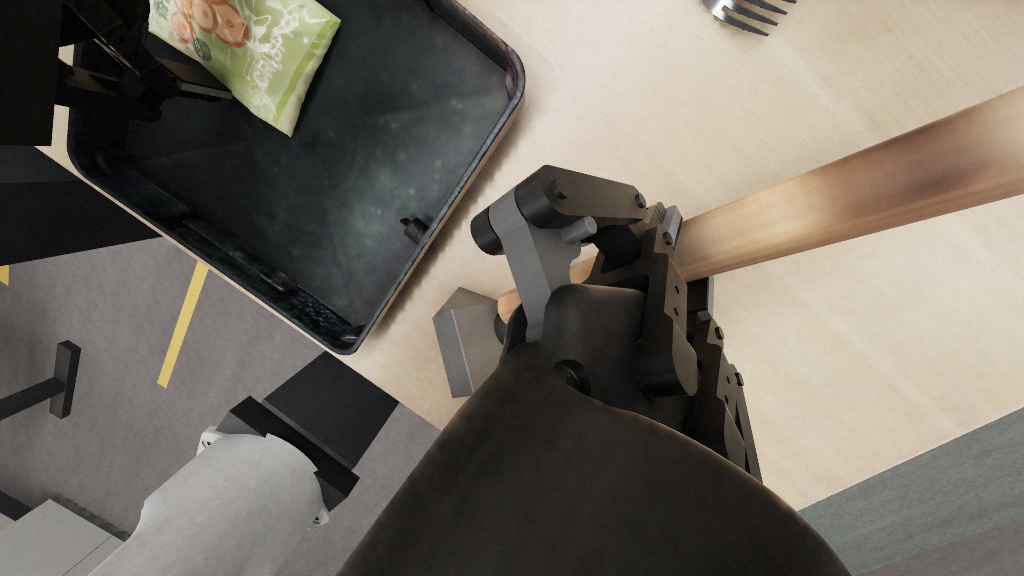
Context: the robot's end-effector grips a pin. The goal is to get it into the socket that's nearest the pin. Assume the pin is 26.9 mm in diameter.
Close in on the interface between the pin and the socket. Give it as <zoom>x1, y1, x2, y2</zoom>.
<zoom>430, 250, 570, 390</zoom>
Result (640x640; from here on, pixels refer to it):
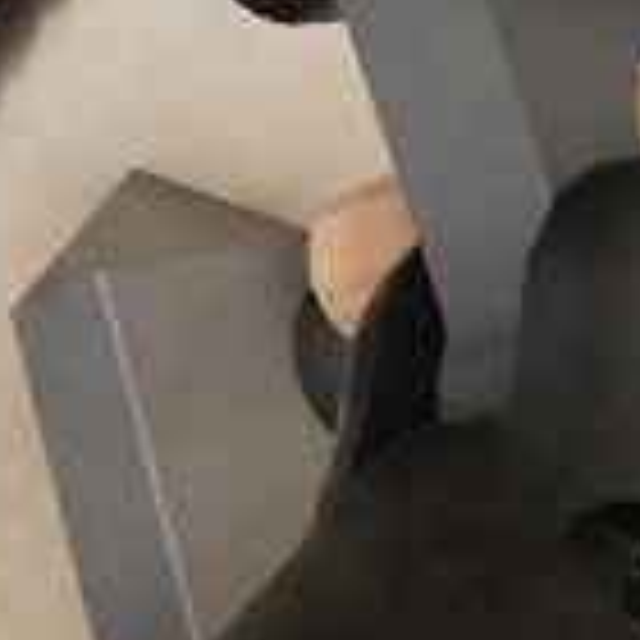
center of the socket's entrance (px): x=362, y=358
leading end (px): x=367, y=271
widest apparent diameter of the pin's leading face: 162 px
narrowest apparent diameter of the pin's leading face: 120 px
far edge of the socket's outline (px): x=421, y=336
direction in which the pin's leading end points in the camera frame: [-0.64, 0.26, 0.72]
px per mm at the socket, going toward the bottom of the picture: 6.0
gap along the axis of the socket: 10.2 mm
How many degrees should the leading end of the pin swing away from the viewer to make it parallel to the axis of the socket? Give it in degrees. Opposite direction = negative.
-4
